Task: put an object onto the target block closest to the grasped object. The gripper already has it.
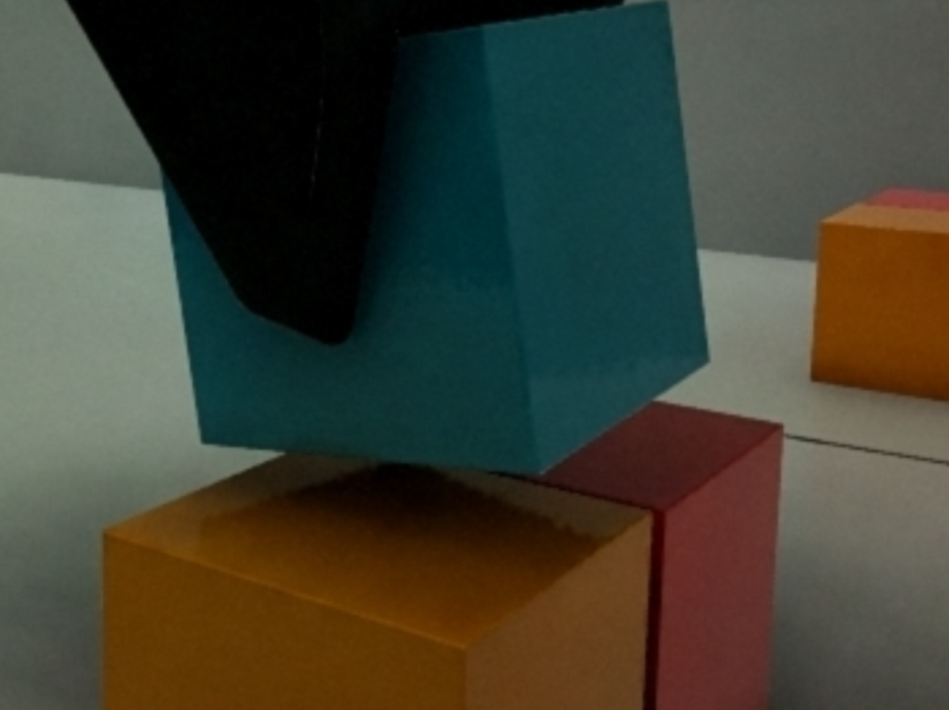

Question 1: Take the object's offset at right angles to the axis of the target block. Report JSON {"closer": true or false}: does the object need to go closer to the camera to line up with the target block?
{"closer": true}
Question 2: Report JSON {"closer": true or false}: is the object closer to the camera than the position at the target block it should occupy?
{"closer": false}
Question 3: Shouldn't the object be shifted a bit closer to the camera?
Yes
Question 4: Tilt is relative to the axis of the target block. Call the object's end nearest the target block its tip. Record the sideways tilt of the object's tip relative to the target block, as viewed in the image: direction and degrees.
Right, 9°
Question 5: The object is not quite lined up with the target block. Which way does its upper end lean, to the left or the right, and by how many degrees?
To the left, 9°
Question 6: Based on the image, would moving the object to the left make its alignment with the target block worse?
No
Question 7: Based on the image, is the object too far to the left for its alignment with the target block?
No
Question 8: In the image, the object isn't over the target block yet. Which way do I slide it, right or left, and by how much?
Left, 7.4 mm
